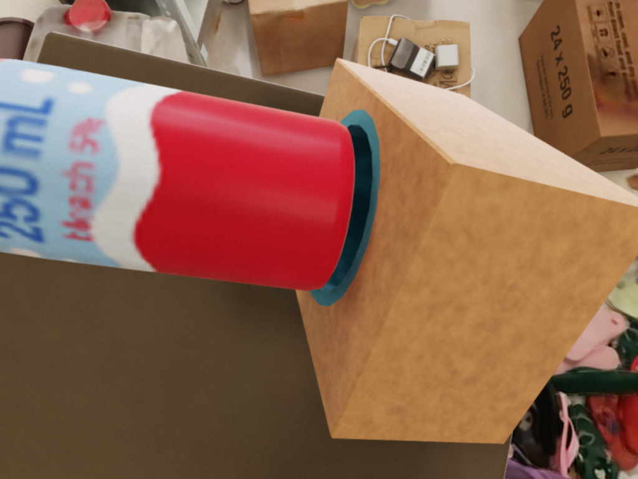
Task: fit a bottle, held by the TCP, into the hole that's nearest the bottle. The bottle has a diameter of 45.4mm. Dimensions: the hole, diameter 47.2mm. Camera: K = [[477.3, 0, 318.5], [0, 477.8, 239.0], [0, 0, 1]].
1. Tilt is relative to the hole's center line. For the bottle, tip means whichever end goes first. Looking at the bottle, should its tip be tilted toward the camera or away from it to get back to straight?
away
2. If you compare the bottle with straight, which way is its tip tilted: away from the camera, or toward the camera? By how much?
Toward the camera, 7 degrees
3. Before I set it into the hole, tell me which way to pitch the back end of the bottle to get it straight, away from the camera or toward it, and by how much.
Toward the camera by 7°
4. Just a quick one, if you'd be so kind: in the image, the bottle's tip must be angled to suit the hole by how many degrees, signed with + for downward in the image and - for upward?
+2°
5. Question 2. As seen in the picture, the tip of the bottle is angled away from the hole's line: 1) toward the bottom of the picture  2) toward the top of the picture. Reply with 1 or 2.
2
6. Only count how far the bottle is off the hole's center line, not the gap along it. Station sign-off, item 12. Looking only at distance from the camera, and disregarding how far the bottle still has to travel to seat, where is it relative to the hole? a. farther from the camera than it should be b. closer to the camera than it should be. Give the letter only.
b
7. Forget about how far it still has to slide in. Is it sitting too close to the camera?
Yes
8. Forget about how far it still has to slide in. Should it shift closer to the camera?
No
